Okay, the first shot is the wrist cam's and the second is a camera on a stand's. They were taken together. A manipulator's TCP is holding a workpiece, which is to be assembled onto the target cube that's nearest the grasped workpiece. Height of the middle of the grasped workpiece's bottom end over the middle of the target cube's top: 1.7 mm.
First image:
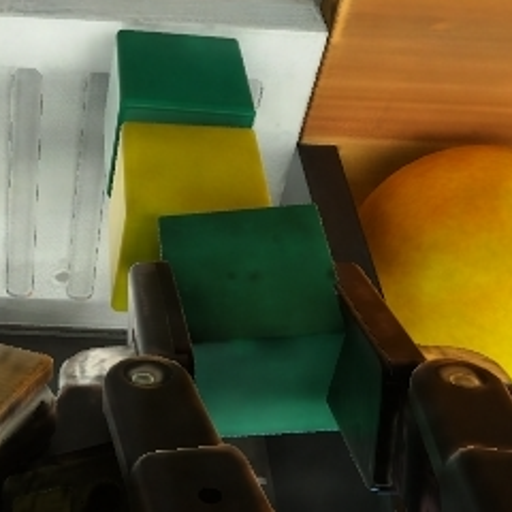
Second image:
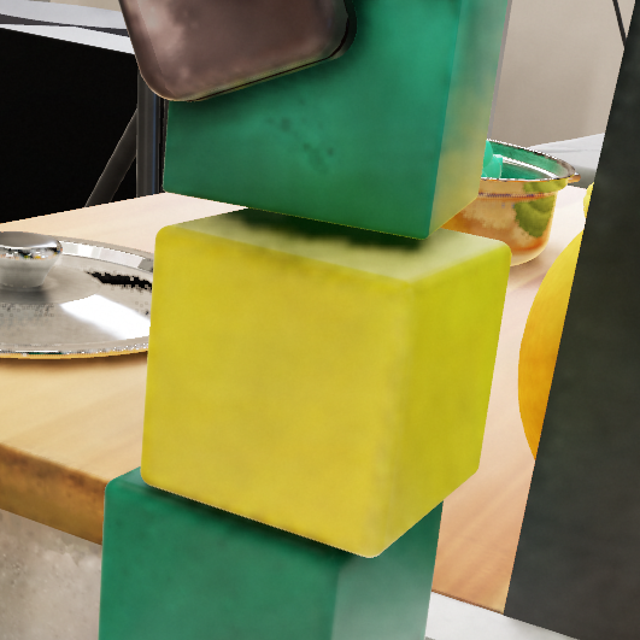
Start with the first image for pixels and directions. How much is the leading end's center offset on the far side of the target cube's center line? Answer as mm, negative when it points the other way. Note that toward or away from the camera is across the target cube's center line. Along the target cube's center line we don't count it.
-3.9
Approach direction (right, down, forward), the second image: [-0.14, 0.94, 0.30]
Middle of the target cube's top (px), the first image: [189, 272]
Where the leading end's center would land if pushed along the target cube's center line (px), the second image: [330, 211]
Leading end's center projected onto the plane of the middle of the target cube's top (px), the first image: [235, 253]
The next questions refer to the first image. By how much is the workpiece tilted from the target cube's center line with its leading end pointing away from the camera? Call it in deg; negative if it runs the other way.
+0.1
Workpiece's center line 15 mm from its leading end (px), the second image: [347, 64]
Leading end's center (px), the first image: [237, 260]
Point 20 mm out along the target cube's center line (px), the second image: [368, 42]
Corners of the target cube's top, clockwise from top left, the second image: [151, 220], [295, 191], [518, 242], [412, 286]
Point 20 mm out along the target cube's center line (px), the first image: [200, 356]
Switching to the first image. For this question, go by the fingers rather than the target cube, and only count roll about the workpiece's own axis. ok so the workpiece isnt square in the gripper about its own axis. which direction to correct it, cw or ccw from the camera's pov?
cw
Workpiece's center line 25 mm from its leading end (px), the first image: [256, 369]
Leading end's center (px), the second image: [331, 196]
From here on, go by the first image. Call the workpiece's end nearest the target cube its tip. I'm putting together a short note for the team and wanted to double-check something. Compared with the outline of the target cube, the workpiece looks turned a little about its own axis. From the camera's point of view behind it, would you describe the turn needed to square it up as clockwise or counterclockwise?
Clockwise
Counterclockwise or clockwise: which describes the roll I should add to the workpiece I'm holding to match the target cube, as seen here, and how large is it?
Clockwise, 11.3°.
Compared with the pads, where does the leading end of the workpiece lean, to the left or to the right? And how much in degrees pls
Left, 0.2°
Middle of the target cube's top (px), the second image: [345, 232]
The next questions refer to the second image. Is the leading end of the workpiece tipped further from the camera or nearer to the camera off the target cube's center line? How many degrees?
Nearer, 0.1°
